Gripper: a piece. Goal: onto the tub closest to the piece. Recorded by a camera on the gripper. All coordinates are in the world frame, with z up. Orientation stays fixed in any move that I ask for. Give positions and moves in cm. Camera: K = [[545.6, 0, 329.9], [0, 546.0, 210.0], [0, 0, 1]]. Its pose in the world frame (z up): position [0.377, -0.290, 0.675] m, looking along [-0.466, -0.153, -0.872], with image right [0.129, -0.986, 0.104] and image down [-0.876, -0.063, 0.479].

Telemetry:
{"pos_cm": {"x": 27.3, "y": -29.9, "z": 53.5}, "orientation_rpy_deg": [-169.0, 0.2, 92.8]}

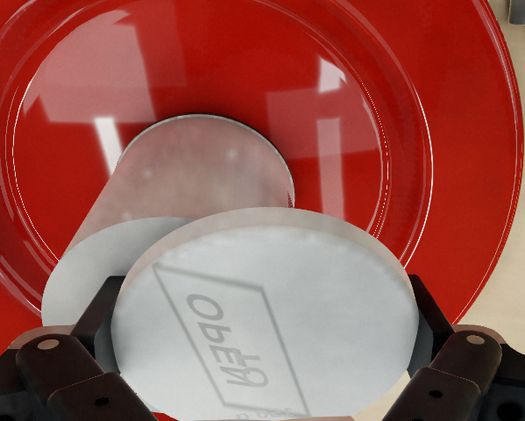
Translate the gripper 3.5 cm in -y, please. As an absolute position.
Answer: {"x": 27.3, "y": -33.4, "z": 53.5}
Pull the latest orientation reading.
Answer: [-169.0, 0.2, 92.8]
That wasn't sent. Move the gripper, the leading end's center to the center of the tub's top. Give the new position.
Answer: {"x": 26.2, "y": -27.3, "z": 52.4}
